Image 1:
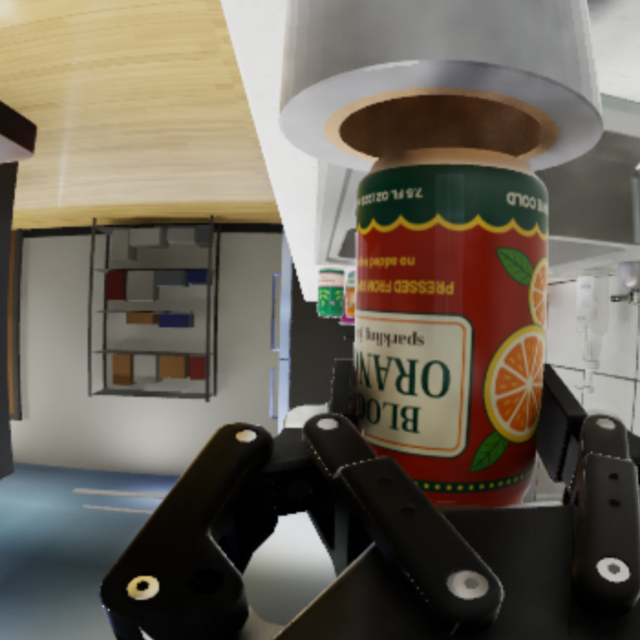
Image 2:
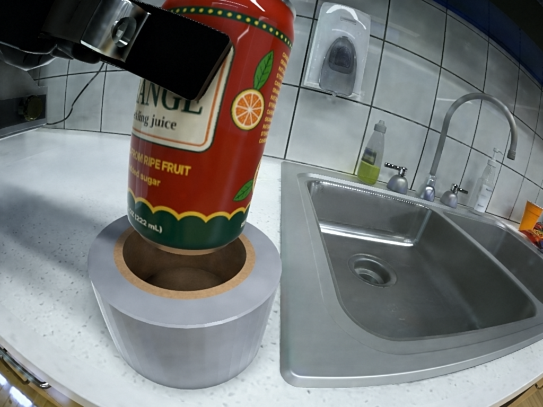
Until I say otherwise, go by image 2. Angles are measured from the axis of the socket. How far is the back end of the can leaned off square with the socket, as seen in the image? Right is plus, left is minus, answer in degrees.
4°
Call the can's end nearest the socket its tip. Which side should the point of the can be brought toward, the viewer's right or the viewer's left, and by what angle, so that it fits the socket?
The viewer's right, 4°
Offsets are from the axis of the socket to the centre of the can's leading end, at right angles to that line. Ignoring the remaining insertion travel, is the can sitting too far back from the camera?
Yes.
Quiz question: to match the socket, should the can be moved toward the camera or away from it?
Toward it
